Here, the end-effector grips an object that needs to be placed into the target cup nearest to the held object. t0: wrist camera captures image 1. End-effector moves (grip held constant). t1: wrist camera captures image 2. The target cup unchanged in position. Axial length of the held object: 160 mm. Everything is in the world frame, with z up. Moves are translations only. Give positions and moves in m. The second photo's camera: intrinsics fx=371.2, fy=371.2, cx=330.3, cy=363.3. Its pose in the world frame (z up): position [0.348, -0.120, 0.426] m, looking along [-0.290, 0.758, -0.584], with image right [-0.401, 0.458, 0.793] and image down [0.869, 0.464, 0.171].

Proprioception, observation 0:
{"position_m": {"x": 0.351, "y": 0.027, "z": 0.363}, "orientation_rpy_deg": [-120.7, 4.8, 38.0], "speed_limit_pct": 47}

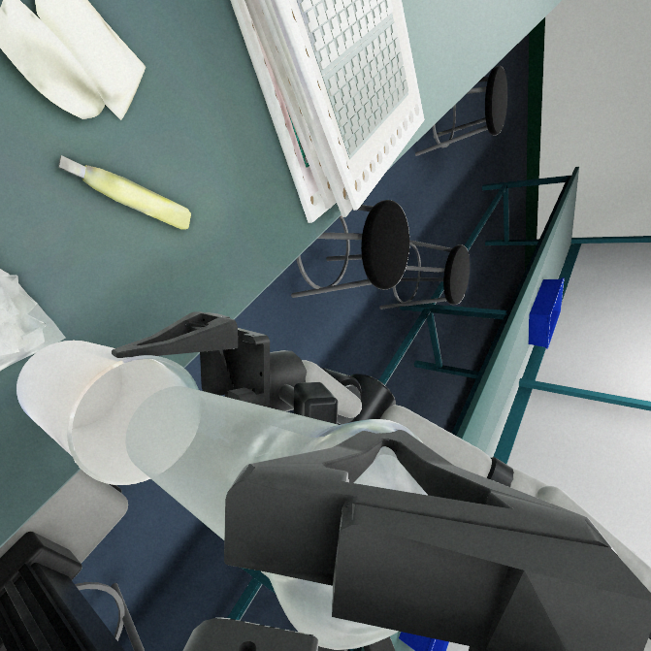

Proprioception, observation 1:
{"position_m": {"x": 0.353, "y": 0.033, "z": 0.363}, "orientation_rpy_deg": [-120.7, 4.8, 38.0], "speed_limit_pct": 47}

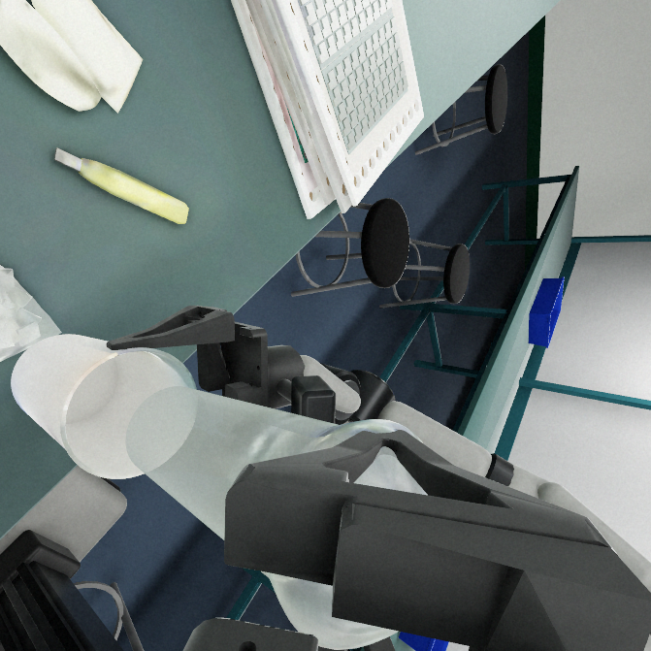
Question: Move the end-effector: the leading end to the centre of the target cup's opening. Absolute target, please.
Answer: {"x": 0.353, "y": 0.036, "z": 0.320}
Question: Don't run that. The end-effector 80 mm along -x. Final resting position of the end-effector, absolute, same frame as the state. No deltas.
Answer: {"x": 0.273, "y": 0.033, "z": 0.363}
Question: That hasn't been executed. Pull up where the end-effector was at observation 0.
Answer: {"x": 0.351, "y": 0.027, "z": 0.363}
